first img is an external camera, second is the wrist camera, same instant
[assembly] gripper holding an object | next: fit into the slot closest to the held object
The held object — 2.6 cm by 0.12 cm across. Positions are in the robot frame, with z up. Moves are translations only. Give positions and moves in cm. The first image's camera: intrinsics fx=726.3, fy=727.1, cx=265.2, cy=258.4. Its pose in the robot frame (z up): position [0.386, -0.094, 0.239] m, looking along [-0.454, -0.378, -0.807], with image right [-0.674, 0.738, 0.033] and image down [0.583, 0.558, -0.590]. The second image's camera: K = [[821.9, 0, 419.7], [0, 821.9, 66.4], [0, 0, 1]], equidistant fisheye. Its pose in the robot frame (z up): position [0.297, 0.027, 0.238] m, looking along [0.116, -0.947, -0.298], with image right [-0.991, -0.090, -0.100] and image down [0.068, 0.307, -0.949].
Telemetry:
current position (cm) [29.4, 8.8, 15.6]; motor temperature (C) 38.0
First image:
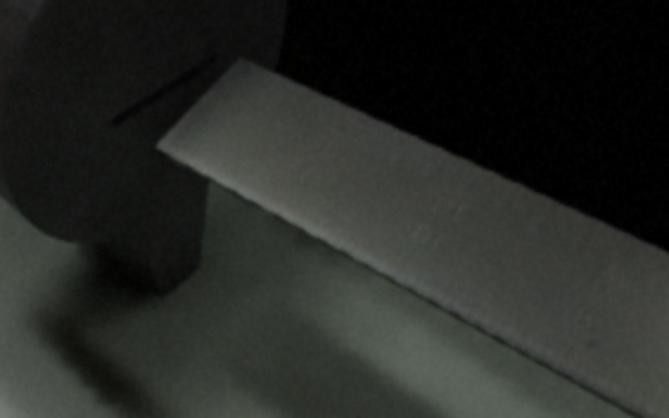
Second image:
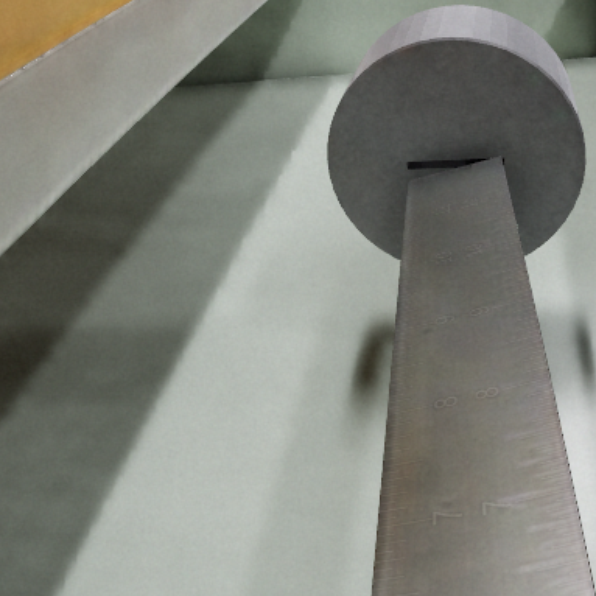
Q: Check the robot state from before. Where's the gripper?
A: [29.4, 8.8, 15.6]
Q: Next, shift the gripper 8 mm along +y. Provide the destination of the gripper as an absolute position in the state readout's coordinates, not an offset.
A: [29.4, 9.6, 15.6]
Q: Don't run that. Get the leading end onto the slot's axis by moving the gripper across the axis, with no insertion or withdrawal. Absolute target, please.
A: [29.4, 8.8, 15.4]
